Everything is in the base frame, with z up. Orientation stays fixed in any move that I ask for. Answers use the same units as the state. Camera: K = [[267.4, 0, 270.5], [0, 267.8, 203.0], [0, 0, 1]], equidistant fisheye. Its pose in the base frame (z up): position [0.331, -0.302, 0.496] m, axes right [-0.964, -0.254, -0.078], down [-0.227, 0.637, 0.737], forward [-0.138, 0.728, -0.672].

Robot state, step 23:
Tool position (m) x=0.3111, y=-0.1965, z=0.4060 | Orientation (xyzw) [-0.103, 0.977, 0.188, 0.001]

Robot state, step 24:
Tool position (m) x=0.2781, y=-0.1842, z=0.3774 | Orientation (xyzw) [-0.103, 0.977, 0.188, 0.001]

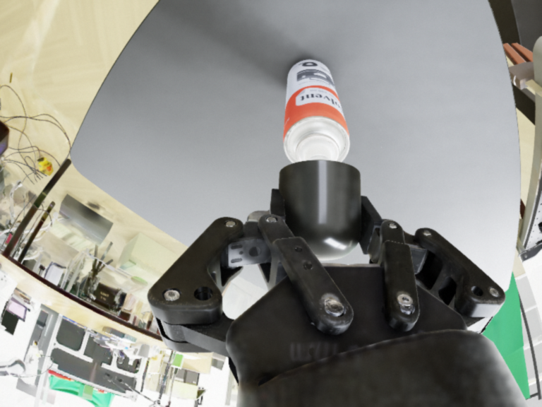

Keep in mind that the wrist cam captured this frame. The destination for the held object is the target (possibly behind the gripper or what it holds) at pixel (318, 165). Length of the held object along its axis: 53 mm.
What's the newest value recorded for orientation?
[-0.103, 0.977, 0.188, 0.001]
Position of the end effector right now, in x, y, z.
x=0.2781, y=-0.1842, z=0.3774
